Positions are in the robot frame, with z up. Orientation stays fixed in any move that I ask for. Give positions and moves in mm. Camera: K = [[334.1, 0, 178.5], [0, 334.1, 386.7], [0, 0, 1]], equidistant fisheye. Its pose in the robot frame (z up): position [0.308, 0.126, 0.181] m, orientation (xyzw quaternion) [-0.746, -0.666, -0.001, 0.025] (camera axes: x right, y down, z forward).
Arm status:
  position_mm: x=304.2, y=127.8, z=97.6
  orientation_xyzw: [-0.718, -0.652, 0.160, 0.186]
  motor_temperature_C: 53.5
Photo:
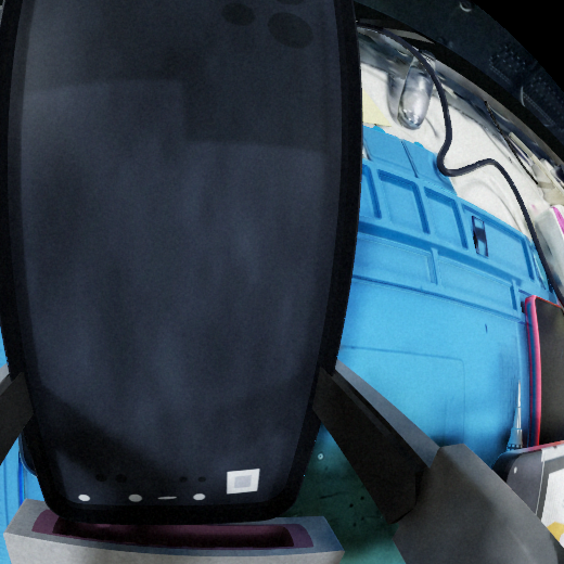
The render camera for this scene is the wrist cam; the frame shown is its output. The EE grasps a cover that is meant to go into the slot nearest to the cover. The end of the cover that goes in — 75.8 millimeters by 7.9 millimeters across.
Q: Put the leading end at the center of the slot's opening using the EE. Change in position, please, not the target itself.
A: x=7.2, y=0.5, z=-2.2
